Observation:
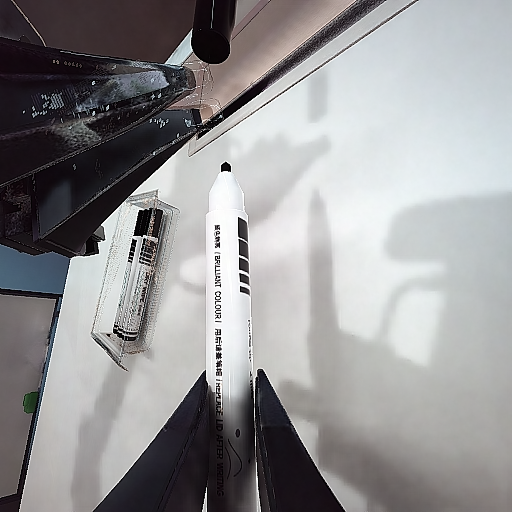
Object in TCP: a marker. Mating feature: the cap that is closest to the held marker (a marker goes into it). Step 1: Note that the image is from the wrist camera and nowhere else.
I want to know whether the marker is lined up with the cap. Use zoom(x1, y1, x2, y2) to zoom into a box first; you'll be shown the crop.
zoom(50, 0, 350, 300)
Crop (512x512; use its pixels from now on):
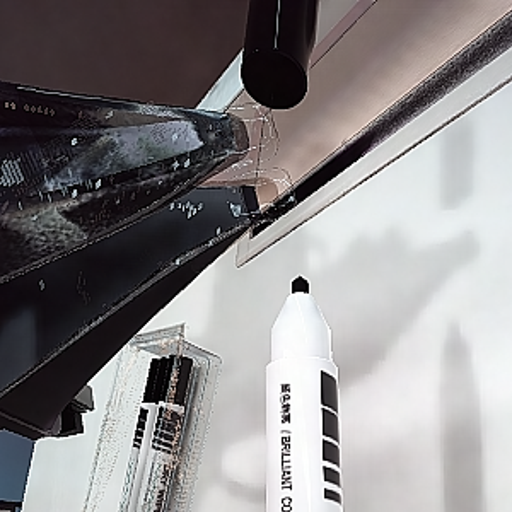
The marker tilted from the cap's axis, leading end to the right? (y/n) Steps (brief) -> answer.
Leading end at [299, 275]
50 mm back along its center line: [304, 492]
If it were straight, that would be at [282, 491]
The difference has a component of 21.7 px to the right
At about 4.86 px/mm, that's 21.7 / 4.86 = 4.5 mm
Its rear end leans asin(4.5 / 50) = 5° that way, so its leading end points to the left
=> no
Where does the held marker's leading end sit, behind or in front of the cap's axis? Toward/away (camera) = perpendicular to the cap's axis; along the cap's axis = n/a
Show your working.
Leading end at [299, 275], cap at [274, 81]
Gap along the axis ≈ 41.2 mm
Pushed straight in, it lands at [311, 128]
Its miss has a component of 39.2 px away from the viewer
Scale that way ≈ 3.6 px/mm
Offset = 39.2 / 3.6 = 10.9 mm
=> behind
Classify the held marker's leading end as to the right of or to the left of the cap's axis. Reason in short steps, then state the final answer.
Leading end at [299, 275], cap at [274, 81]
Gap along the axis ≈ 41.2 mm
Pushed straight in, it lands at [311, 128]
Its miss has a component of 41.9 px to the right
Scale that way ≈ 4.29 px/mm
Offset = 41.9 / 4.29 = 9.8 mm
=> right
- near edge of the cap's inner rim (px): [275, 52]
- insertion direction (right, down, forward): [0.05, -0.97, 0.24]
